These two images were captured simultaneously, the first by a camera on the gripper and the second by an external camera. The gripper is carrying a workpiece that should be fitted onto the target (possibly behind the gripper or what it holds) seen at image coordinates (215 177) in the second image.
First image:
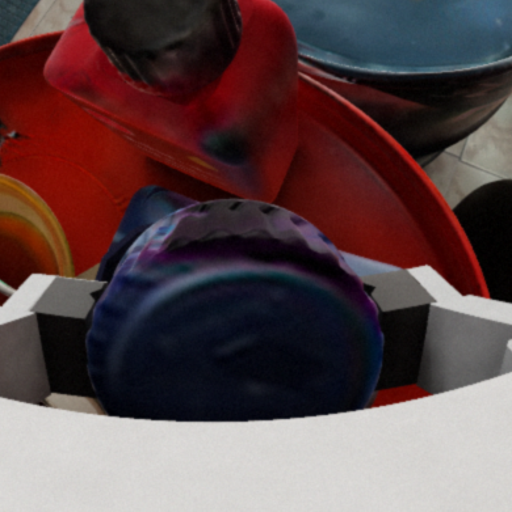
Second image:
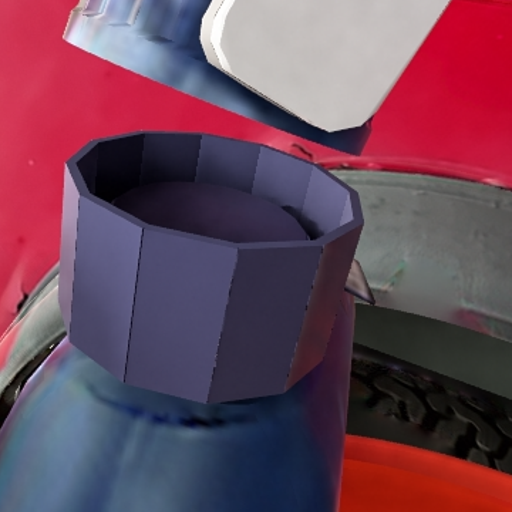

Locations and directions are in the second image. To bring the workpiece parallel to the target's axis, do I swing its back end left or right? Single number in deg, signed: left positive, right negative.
12
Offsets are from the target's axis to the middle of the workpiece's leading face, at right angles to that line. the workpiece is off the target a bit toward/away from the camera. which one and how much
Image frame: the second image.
away, 12.6 mm
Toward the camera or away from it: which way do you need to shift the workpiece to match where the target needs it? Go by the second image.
Toward
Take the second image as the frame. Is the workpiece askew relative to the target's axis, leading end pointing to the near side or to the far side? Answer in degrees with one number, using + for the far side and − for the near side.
-11
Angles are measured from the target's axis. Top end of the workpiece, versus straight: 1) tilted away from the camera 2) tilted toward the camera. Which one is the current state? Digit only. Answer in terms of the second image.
1
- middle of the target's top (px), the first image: [178, 307]
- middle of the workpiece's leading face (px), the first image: [232, 313]
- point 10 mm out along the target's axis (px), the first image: [167, 312]
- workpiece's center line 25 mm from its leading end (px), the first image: [236, 369]
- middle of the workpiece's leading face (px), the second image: [213, 95]
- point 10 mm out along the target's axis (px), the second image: [227, 109]
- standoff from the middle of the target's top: 8.6 mm
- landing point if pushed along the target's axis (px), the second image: [204, 147]
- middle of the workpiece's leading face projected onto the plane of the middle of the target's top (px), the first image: [237, 308]
